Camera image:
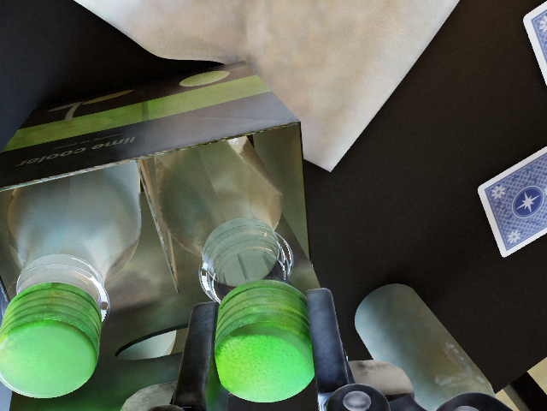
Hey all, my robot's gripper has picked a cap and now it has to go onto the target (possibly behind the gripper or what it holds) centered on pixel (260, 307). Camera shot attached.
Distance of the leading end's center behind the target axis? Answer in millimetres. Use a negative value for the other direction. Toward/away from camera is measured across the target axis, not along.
0

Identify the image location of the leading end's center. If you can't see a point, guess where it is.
(264, 319)

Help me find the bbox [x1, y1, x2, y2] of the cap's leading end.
[216, 278, 313, 356]

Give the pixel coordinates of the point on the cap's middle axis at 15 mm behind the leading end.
(265, 358)

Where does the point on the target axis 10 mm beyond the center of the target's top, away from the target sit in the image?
(268, 329)

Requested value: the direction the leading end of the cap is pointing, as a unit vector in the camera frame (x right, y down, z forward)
[-0.02, -0.44, 0.90]

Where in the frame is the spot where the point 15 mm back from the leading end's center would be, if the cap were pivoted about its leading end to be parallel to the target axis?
(278, 356)

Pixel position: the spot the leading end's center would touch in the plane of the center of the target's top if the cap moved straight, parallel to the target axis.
(261, 308)
